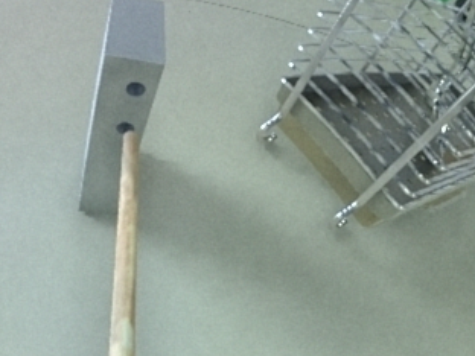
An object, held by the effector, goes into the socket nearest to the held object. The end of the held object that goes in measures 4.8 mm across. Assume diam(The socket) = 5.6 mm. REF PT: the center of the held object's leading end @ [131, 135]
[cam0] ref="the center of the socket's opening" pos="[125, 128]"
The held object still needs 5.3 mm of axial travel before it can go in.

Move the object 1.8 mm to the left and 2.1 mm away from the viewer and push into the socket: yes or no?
No. Tilt the object's back end 7 degrees toward the viewer, pivoting on its leading end. Then make that move, and slide it straight in.
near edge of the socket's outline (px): [125, 122]
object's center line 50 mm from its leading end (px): [125, 286]
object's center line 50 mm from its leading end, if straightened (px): [122, 276]
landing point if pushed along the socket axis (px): [131, 124]
